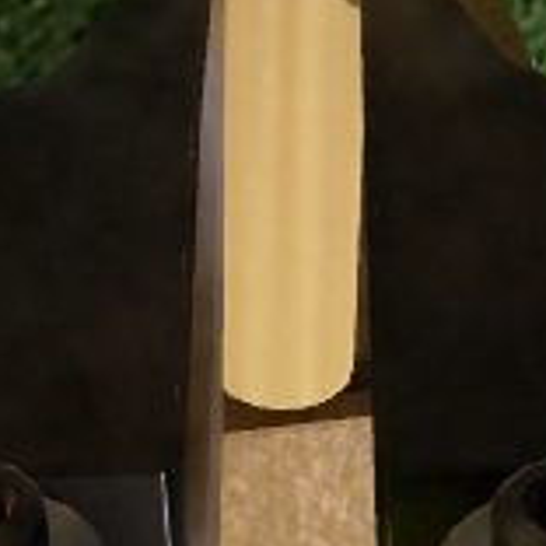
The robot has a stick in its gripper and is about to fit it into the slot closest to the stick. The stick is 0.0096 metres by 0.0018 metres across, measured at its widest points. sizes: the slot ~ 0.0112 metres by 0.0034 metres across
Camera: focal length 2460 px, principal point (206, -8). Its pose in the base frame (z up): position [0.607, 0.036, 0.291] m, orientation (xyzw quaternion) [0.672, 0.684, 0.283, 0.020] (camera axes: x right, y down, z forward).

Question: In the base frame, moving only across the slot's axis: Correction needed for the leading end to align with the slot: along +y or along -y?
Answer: +y
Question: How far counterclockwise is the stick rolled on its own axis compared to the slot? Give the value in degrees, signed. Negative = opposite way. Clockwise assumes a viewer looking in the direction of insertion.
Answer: -9
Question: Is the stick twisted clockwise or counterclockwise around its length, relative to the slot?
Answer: Clockwise
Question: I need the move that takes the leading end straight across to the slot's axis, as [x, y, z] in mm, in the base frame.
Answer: [-0.8, 4.1, -3.5]
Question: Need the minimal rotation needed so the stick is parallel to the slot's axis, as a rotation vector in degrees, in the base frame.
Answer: [1, -3, 4]
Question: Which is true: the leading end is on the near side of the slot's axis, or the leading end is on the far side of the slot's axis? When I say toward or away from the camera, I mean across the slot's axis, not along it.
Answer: Near side
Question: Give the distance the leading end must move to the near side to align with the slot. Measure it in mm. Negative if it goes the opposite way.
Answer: -4.7
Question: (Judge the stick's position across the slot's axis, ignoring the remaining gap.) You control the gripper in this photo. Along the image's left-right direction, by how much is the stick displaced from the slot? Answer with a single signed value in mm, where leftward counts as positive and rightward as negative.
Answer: +2.7 mm
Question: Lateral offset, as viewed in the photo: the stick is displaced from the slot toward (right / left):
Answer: Left
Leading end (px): (280, 402)
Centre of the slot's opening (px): (318, 380)
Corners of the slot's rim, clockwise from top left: (235, 375), (394, 356), (402, 386), (241, 405)
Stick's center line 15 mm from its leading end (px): (284, 219)
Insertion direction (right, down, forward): [0.07, 0.88, 0.47]
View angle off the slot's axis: 53 degrees
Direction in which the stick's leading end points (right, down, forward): [0.00, 0.87, 0.49]
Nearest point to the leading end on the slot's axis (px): (317, 358)
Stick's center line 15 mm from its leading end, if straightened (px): (266, 216)
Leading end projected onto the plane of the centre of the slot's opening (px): (282, 425)
